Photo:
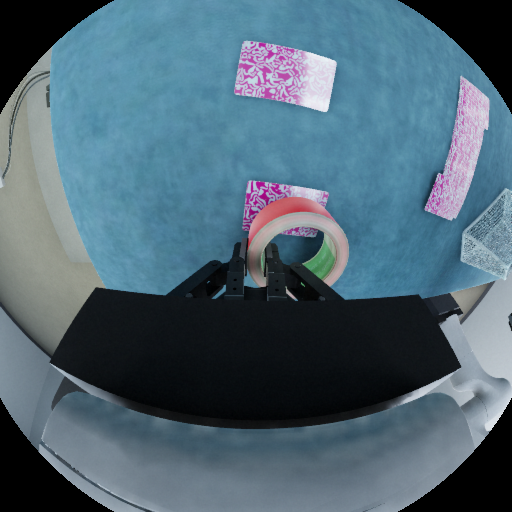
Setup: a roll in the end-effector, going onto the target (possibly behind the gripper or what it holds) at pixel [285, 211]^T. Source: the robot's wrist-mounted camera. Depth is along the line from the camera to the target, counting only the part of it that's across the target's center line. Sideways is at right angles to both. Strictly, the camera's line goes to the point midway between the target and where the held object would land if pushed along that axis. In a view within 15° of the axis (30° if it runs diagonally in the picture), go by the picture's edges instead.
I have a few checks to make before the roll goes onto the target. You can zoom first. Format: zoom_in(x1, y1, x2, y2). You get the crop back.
zoom_in(190, 150, 350, 310)
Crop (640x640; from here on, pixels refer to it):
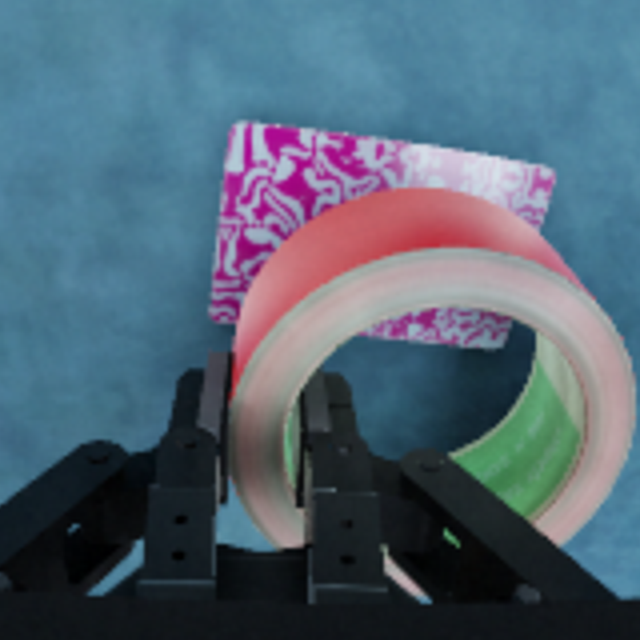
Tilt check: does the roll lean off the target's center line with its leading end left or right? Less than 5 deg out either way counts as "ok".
ok
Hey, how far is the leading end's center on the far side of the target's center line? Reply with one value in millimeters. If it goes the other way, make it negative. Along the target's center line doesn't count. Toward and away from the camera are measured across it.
33.1
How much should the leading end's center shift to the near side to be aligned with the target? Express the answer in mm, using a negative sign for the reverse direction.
33.1
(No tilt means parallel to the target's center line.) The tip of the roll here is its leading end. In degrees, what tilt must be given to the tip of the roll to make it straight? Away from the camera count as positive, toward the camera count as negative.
-5°
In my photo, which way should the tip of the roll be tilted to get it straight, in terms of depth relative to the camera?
Toward the camera
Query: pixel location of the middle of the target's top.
[381, 244]
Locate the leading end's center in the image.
[411, 357]
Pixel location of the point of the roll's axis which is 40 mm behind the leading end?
[435, 436]
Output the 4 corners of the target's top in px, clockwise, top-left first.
[229, 123], [557, 169], [504, 348], [209, 322]
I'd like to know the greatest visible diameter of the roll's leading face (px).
349 px
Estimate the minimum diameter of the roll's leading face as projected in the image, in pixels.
305 px
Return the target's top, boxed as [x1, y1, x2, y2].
[209, 123, 557, 348]
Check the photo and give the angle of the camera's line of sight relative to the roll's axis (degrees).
30 deg
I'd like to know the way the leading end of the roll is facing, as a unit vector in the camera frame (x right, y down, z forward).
[0.01, -0.55, 0.84]
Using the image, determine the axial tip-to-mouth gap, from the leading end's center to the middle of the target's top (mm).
7.0 mm
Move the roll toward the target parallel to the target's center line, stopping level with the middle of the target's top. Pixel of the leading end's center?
[407, 344]
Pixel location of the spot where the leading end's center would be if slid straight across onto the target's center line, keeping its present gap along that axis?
[386, 255]
